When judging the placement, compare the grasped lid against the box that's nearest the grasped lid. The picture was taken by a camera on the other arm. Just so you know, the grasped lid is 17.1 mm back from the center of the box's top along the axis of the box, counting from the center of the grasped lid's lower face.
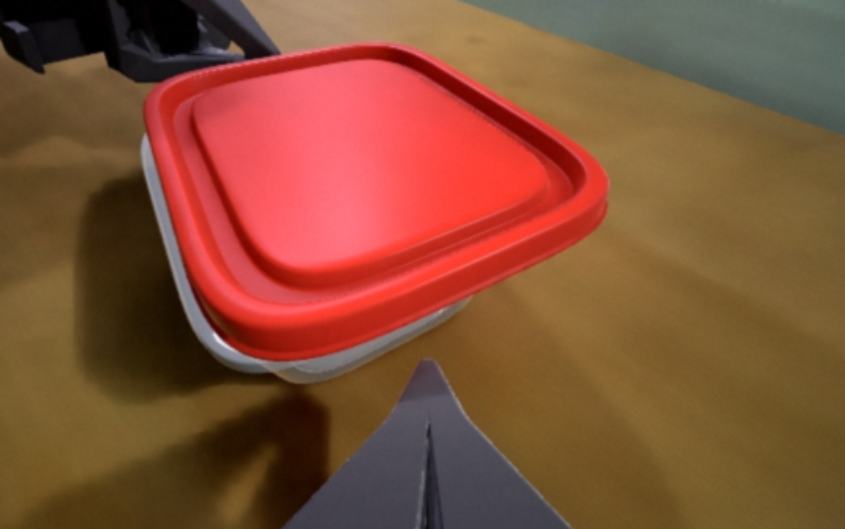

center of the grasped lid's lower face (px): (352, 147)
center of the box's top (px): (316, 170)
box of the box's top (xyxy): [126, 59, 556, 403]
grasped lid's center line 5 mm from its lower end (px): (350, 134)
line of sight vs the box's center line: 54 degrees
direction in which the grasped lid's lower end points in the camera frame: [-0.02, 0.69, 0.72]
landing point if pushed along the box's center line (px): (358, 185)
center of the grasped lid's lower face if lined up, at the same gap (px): (306, 131)
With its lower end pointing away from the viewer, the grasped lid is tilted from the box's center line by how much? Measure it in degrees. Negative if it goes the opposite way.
-6
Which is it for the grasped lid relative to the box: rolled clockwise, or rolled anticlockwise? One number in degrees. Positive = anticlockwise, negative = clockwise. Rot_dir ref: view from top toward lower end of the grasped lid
0
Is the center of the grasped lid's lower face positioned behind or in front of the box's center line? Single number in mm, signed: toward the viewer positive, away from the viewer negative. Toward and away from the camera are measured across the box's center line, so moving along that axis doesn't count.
14
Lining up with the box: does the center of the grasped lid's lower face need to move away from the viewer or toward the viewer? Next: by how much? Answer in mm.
away, 14 mm
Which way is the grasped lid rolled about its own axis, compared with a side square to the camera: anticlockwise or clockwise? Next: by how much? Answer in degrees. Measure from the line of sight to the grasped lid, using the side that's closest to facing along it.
anticlockwise, 20 degrees
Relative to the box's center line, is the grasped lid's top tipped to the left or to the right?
right
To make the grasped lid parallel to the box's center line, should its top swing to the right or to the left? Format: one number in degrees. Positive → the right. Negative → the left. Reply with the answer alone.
-2
